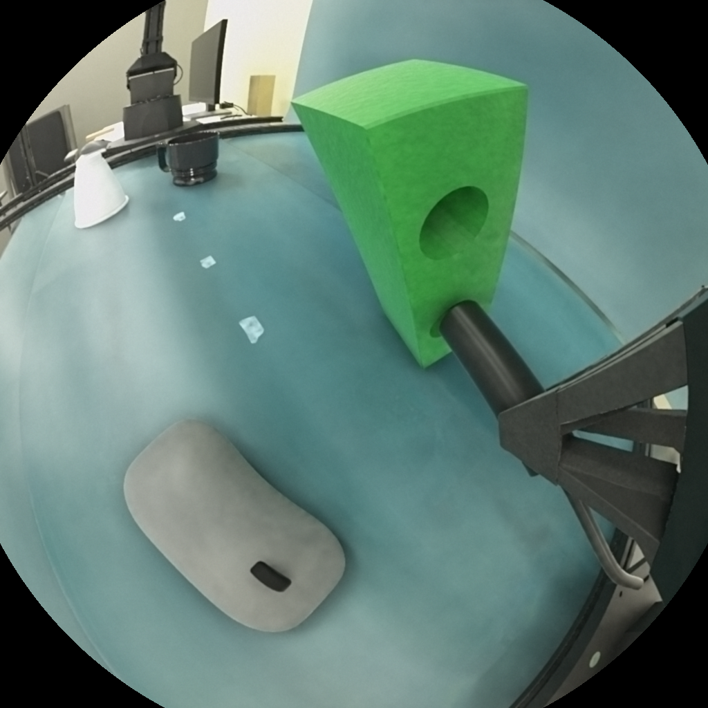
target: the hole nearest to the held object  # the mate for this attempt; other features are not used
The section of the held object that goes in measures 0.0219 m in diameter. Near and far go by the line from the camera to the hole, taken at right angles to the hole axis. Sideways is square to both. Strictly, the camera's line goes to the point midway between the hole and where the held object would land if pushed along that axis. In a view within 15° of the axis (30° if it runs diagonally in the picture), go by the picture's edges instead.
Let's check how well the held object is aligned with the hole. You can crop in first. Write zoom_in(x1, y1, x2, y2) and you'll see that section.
zoom_in(370, 210, 580, 420)
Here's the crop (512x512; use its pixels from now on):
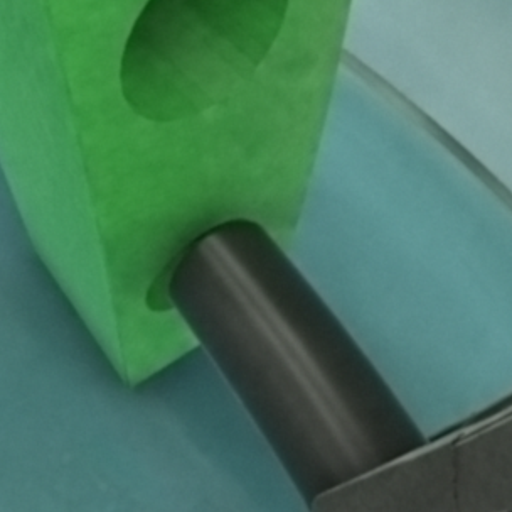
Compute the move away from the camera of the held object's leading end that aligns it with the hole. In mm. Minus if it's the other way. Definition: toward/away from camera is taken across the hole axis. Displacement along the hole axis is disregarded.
12.9
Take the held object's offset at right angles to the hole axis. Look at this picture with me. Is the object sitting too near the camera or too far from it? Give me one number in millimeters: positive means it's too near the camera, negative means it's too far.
+12.9 mm
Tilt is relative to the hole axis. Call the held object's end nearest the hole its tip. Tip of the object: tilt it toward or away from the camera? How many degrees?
Toward, 8°
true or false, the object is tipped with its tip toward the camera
false
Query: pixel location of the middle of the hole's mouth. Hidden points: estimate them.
(201, 267)
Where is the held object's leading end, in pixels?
(215, 263)
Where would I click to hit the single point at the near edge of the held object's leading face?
(197, 239)
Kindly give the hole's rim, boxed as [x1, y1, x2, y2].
[145, 218, 254, 311]
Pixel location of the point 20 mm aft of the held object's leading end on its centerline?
(279, 346)
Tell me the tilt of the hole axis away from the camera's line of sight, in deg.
70
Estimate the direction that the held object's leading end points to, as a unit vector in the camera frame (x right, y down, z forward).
[-0.36, -0.75, 0.55]
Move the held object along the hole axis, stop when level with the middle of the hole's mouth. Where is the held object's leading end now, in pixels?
(196, 239)
